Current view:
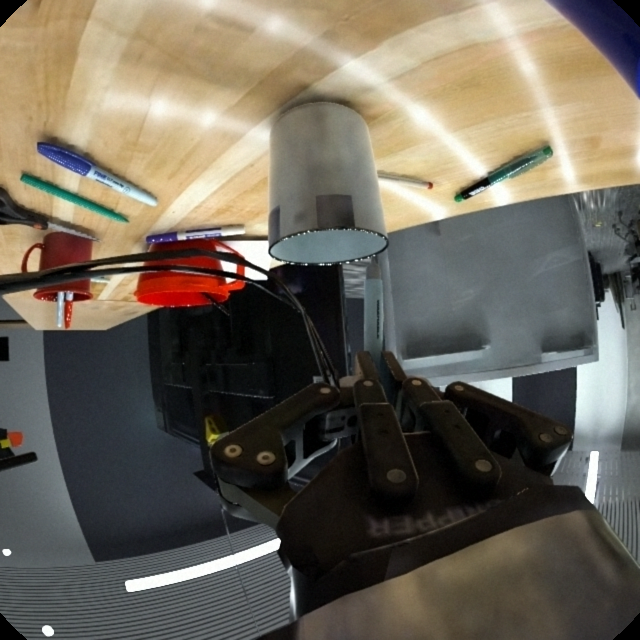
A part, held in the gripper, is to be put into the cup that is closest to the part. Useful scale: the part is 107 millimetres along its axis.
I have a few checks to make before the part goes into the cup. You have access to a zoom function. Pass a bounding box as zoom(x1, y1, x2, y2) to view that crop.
zoom(220, 100, 560, 440)
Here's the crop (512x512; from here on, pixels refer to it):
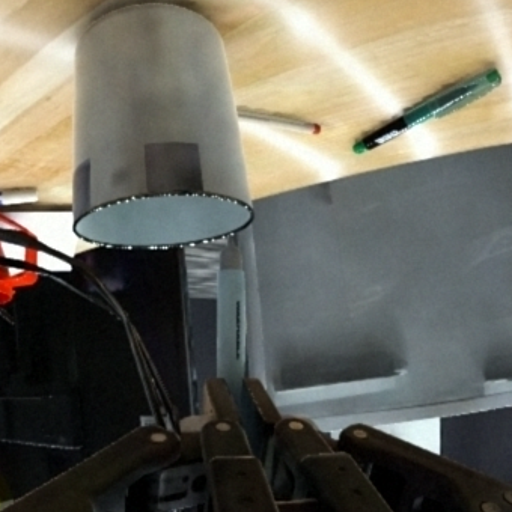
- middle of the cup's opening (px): (163, 226)
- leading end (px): (230, 236)
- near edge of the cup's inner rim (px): (153, 196)
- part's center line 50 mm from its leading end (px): (230, 364)
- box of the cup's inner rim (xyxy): [76, 195, 250, 248]
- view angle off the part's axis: 72°
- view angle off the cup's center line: 73°
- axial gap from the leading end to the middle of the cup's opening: 6.7 mm
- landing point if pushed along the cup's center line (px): (228, 219)
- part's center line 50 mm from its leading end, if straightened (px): (240, 363)
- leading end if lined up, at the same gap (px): (164, 242)

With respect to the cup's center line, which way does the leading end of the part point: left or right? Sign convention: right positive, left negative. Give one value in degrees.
5

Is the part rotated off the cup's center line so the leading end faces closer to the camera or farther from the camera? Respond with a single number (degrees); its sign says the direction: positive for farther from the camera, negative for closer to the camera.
3
